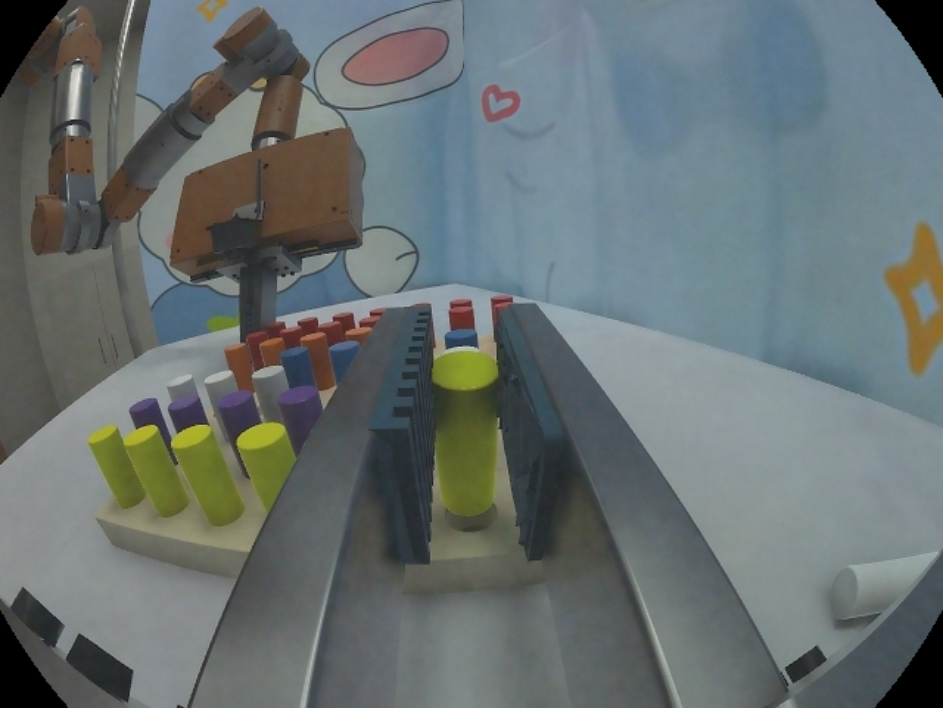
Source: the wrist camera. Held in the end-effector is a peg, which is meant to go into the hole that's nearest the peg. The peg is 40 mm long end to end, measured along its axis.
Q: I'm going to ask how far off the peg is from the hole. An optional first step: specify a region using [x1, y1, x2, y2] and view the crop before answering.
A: [310, 320, 570, 580]
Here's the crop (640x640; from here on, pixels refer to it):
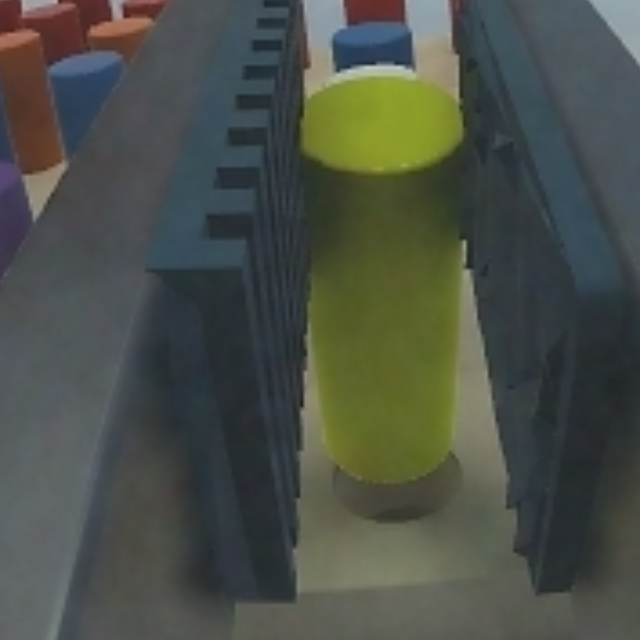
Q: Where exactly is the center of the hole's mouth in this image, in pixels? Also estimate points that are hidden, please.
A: [396, 476]
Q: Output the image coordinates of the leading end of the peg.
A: [389, 431]
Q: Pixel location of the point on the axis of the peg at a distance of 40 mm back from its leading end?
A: [378, 121]
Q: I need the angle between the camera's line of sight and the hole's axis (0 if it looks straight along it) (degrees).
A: 47 deg
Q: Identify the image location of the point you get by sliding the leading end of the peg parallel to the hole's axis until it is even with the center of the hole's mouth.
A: [393, 467]
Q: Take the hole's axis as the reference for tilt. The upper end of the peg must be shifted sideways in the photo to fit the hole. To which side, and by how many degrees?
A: Left, 3°
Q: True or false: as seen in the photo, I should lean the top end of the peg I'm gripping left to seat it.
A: True
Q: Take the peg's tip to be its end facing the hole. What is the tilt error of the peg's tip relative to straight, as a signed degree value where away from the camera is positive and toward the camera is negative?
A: +12°
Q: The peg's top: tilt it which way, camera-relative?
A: Away from the camera.
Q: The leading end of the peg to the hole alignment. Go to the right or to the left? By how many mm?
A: 0 mm
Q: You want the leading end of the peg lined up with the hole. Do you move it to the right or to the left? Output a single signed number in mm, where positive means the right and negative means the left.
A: 0
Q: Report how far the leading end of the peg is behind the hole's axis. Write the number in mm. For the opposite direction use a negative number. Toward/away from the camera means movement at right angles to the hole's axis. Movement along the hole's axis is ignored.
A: +2
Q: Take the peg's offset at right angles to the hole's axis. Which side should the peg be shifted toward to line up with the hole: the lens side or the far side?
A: the lens side
